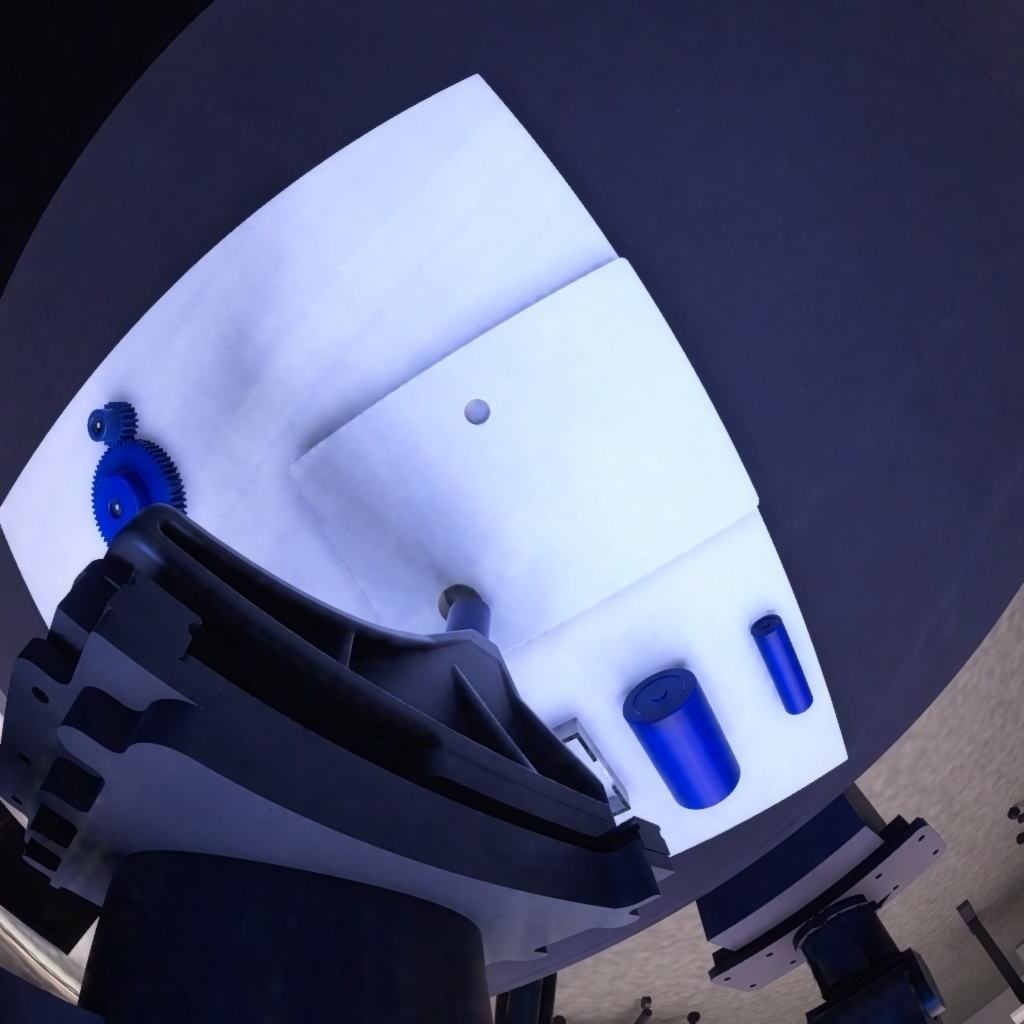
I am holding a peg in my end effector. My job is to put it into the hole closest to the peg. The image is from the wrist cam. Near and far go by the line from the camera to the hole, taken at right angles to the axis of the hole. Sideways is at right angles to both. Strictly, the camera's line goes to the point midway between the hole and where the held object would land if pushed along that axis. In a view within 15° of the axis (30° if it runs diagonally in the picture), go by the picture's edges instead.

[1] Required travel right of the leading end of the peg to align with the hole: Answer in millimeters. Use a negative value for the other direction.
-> -4.7
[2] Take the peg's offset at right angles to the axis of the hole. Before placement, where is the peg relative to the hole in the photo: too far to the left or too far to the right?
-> It's too far to the right.
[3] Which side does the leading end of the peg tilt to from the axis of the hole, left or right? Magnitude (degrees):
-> left, 5 deg
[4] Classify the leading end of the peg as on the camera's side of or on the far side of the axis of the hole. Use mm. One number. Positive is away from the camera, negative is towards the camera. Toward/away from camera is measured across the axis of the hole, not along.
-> 0.5
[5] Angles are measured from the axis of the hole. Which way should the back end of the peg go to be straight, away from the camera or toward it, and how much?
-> Toward the camera, 6 degrees.
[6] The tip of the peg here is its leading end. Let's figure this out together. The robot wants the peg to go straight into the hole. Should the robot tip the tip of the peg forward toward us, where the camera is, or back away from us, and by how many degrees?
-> Back away from us, 6 degrees.
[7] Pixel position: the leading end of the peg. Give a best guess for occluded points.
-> (470, 615)
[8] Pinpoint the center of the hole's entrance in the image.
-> (460, 605)
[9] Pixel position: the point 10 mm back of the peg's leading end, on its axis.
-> (468, 628)
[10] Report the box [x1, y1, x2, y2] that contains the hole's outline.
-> [438, 584, 482, 626]
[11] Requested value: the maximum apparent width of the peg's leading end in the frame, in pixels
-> 43 px
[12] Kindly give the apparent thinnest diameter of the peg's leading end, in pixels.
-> 37 px
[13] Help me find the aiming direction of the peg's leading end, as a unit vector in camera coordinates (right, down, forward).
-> [0.00, -0.30, 0.95]
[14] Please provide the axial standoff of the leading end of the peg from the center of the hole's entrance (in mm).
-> 3.8 mm
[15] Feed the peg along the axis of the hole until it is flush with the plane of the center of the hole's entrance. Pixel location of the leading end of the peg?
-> (471, 611)
